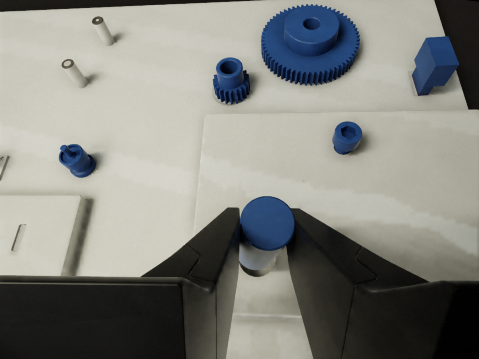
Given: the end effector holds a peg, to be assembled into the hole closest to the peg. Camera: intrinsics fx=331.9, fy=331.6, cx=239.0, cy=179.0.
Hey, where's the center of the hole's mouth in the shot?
(257, 257)
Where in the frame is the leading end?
(255, 250)
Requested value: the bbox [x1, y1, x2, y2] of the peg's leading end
[236, 232, 274, 270]
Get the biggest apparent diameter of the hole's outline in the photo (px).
37 px
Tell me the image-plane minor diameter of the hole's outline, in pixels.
36 px
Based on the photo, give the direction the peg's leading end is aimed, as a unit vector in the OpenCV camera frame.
[-0.03, 0.37, 0.93]
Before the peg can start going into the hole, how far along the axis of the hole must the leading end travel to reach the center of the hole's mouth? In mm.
Hard to tell when looking along the axis: probably 9 to 26 mm. A side view would settle it.
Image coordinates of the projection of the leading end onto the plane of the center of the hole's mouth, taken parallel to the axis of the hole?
(256, 257)
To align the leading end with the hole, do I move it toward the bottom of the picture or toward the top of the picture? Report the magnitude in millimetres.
down, 0.1 mm
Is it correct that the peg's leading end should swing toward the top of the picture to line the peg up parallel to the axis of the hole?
no
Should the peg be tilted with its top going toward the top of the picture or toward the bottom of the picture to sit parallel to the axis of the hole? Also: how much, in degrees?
up, 4°
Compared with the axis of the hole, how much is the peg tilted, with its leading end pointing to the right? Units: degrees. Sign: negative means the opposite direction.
-6
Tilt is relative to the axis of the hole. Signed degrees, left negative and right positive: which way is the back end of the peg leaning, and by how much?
+6°
